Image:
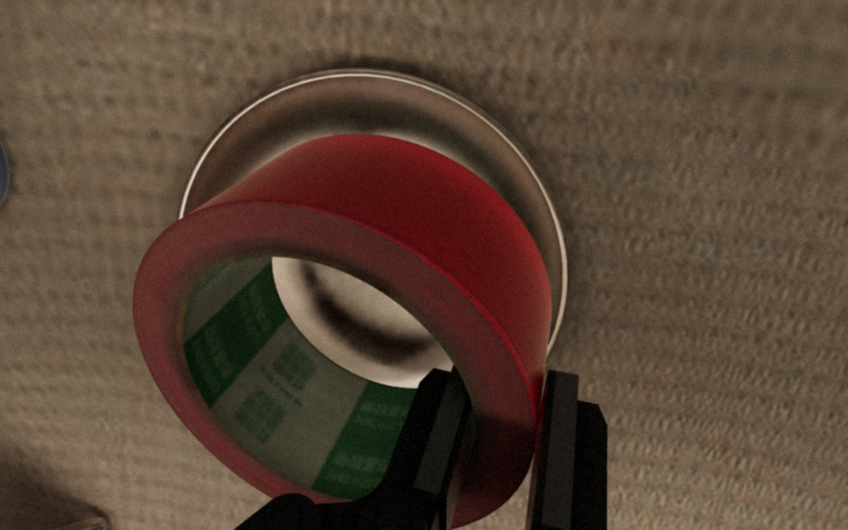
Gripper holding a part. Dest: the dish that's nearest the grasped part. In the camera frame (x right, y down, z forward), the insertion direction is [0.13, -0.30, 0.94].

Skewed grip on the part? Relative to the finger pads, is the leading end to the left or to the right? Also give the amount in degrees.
0°
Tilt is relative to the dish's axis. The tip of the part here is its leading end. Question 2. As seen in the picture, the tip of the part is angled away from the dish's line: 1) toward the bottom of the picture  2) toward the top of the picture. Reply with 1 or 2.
2
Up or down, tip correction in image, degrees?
Down 13°
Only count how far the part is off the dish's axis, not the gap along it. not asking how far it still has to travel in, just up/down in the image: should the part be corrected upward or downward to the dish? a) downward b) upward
a
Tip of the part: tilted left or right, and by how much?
Right by 9°
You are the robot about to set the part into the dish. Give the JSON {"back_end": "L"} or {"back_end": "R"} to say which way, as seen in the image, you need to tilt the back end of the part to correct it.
{"back_end": "R"}
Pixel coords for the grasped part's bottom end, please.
(381, 296)
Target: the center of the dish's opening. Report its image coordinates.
(362, 283)
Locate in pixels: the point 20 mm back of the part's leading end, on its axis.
(356, 336)
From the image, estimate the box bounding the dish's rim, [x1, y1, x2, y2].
[181, 78, 559, 445]
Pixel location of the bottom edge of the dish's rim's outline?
(369, 446)
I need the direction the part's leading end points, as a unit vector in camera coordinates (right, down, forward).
[0.28, -0.50, 0.82]
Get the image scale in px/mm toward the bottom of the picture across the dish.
2.7
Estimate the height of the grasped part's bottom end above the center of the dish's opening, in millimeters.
19
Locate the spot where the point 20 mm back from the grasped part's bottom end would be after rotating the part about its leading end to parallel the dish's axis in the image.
(366, 322)
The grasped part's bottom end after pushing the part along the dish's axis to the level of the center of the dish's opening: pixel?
(393, 276)
